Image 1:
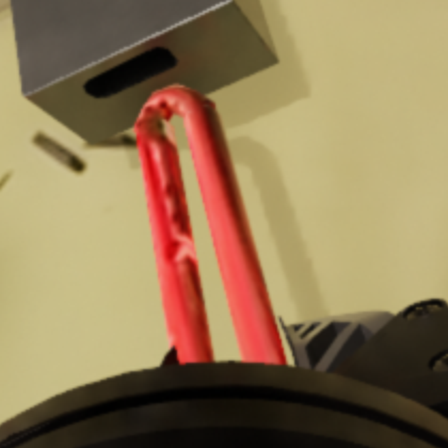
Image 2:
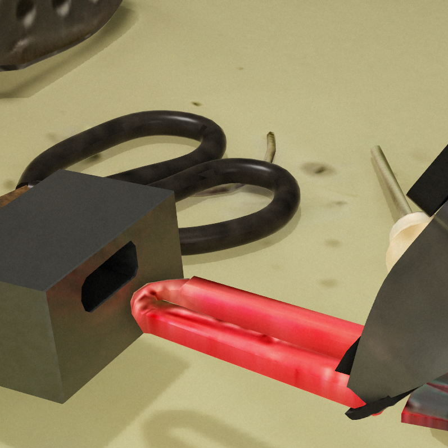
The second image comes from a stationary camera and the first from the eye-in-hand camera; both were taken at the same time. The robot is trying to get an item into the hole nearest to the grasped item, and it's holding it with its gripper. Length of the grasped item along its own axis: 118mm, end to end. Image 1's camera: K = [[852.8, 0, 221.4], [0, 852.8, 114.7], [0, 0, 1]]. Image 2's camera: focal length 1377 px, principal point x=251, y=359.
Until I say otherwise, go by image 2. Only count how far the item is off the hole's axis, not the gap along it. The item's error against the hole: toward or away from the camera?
Away
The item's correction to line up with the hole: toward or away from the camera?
Toward
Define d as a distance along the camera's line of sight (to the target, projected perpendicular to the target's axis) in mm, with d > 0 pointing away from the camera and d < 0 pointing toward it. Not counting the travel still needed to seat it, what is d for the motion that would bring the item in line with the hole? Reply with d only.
-9.5
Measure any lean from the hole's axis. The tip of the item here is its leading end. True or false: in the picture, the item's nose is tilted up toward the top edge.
True
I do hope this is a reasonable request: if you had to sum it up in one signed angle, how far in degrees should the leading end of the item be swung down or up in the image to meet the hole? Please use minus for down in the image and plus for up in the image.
-4.2°
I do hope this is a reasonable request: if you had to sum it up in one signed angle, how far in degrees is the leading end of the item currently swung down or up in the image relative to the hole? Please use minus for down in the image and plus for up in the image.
+4.2°
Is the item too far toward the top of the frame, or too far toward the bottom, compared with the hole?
Too far toward the bottom
